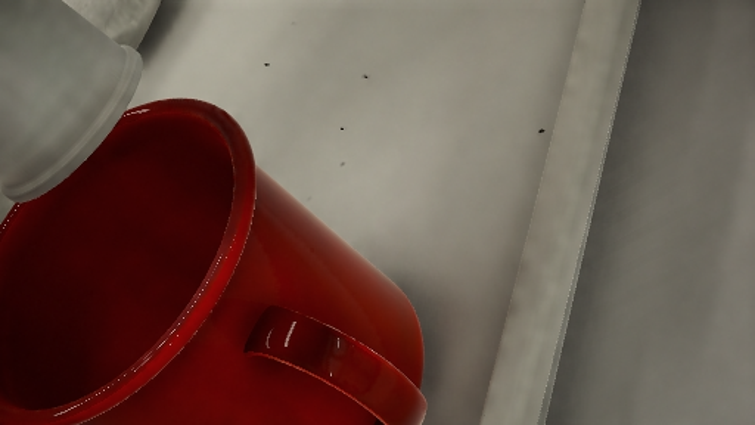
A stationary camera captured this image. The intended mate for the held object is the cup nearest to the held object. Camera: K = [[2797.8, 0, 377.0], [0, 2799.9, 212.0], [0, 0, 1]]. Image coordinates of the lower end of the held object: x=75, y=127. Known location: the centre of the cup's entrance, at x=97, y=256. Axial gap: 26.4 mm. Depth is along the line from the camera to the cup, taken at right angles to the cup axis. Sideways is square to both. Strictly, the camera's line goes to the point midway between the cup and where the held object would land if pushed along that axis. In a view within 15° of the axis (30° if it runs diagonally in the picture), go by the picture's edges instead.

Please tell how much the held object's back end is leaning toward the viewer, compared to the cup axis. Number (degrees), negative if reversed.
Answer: -14
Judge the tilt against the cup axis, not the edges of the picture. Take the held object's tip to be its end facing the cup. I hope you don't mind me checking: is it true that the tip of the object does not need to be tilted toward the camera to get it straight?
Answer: Yes
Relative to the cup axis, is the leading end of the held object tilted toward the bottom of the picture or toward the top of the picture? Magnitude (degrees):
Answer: down, 2°
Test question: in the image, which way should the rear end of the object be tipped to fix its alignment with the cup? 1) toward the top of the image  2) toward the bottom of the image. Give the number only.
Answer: 2
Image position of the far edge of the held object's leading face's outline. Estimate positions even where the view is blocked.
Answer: x=51, y=110
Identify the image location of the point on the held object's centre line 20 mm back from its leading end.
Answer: x=12, y=72
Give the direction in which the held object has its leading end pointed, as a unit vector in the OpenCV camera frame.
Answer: [0.68, 0.62, 0.40]
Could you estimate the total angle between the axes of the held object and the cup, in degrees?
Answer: 14°
